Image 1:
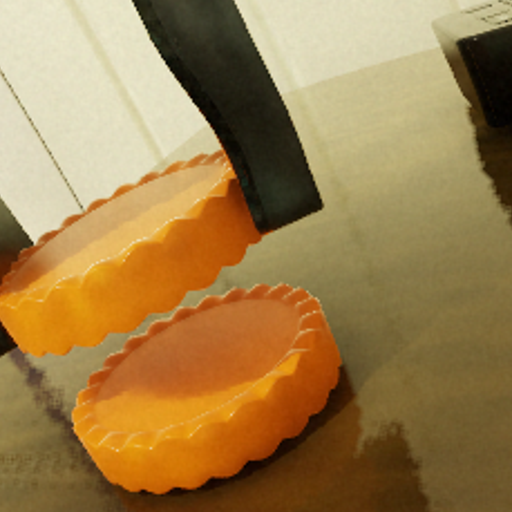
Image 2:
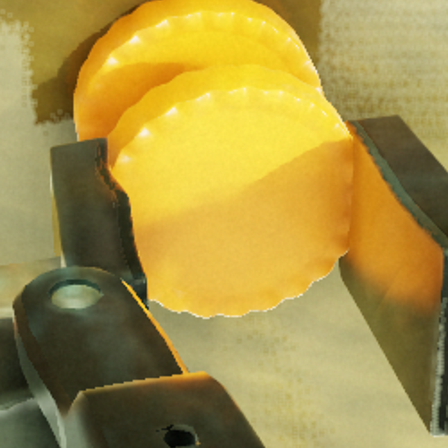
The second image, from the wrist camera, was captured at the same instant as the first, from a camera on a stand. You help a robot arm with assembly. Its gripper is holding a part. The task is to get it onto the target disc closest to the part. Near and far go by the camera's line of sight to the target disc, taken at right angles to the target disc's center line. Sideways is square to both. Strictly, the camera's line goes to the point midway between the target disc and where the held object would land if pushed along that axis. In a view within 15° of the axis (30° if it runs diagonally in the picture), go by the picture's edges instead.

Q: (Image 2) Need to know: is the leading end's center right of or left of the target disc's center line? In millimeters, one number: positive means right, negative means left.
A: 0.2
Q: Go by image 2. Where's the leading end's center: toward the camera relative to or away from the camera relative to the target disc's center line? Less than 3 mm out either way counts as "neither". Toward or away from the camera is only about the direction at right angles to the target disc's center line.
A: neither
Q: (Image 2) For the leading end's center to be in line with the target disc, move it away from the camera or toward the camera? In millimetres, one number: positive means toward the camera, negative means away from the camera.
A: 1.7
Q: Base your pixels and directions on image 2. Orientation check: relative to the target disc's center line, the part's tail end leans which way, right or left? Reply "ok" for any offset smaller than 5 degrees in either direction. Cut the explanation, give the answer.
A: ok
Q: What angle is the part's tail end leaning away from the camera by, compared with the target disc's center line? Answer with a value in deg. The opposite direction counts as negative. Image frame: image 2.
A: -1
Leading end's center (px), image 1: (141, 270)
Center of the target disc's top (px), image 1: (190, 354)
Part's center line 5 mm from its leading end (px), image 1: (119, 233)
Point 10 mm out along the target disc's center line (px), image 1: (150, 281)
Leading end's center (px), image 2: (222, 179)
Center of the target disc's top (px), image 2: (201, 125)
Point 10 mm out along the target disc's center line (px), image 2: (215, 164)
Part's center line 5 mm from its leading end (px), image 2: (230, 200)
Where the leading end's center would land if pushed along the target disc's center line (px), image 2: (206, 134)
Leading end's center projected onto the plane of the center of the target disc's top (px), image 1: (185, 350)
